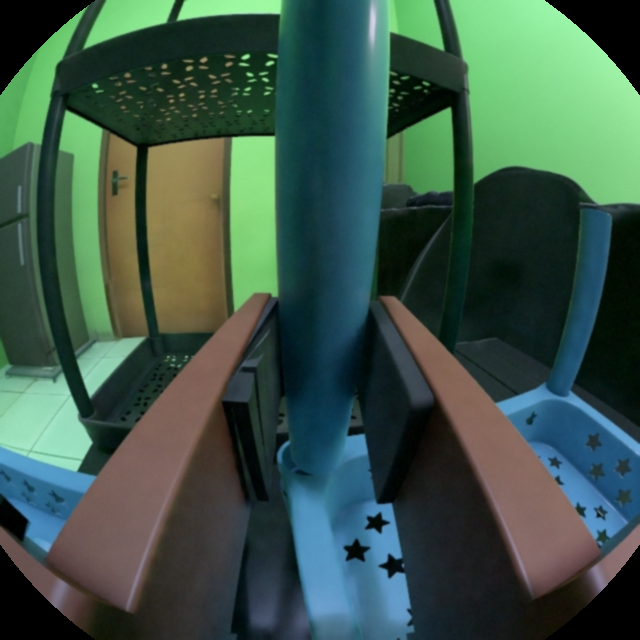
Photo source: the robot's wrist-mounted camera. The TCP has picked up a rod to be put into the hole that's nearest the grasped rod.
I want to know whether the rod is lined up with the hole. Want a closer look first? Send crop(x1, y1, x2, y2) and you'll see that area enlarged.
crop(140, 220, 500, 580)
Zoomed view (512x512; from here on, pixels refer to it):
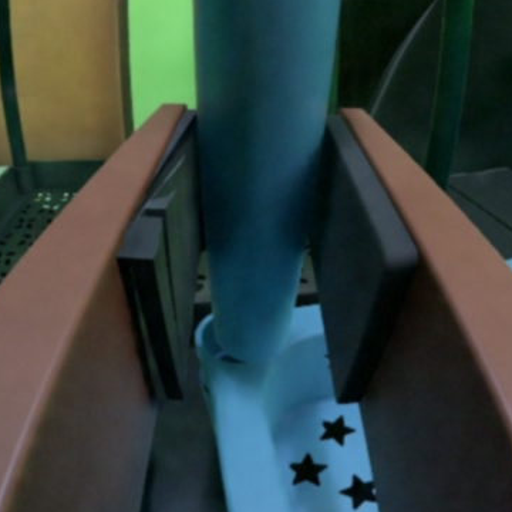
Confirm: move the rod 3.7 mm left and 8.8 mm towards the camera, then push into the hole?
Not yet. That move goes the wrong way. Tilt the rod's upper end 8° away from the camera, pivoting on its leading end. Shift the rod 3.7 mm left and 8.8 mm away from the camera. Then push it straight in.
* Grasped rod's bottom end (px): (251, 333)
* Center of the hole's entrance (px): (236, 335)
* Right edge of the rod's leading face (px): (288, 333)
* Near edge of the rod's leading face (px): (251, 364)
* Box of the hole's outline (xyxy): [201, 311, 272, 362]
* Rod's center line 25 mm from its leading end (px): (254, 263)
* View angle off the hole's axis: 42°
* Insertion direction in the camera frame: [-0.02, 0.94, 0.33]
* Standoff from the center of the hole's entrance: 10.6 mm
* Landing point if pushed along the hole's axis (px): (250, 359)
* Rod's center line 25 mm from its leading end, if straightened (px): (253, 251)
